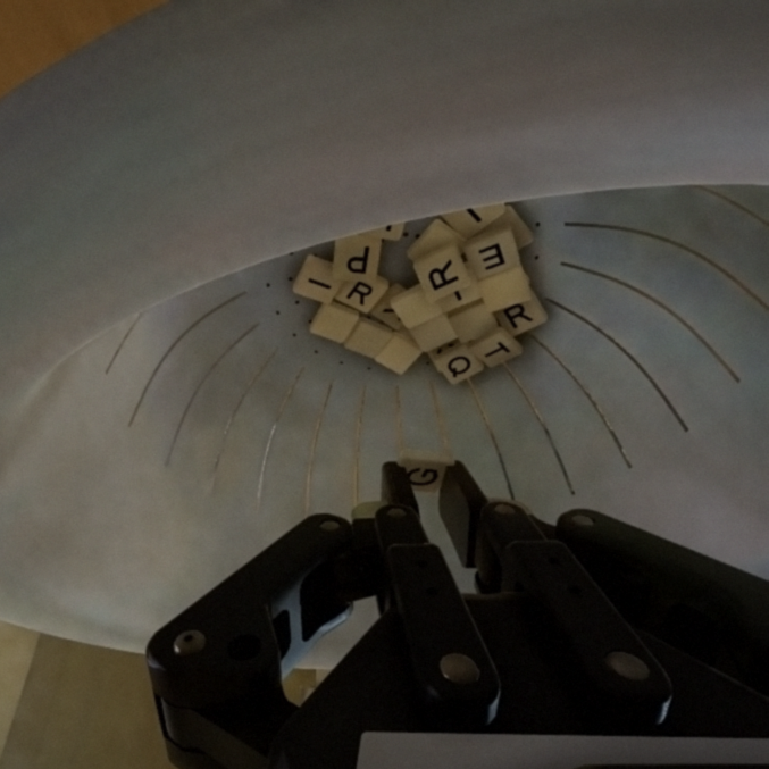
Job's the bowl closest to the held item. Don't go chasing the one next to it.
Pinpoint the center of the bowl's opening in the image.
[419, 418]

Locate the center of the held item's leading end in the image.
[419, 466]

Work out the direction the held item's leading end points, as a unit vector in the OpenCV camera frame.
[-0.01, -0.76, 0.65]

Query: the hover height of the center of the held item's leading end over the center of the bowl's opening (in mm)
13.2 mm

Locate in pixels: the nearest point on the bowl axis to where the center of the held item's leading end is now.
[423, 449]

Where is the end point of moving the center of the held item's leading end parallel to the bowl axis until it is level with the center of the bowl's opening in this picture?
[415, 436]

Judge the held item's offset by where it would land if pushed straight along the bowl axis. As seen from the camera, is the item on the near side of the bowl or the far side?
far

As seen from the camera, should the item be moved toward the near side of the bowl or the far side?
near

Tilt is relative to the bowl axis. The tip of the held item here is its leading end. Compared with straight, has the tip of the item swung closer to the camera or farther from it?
farther

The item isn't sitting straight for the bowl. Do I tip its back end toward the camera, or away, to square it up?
Away

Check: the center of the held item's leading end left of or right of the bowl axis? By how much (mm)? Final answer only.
left, 2.1 mm

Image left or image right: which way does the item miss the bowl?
Image left

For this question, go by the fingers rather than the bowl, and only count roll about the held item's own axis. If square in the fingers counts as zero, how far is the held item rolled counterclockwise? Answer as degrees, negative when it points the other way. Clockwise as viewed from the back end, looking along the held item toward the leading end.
-12

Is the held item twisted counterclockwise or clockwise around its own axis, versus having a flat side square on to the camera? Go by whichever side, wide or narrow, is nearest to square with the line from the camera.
clockwise
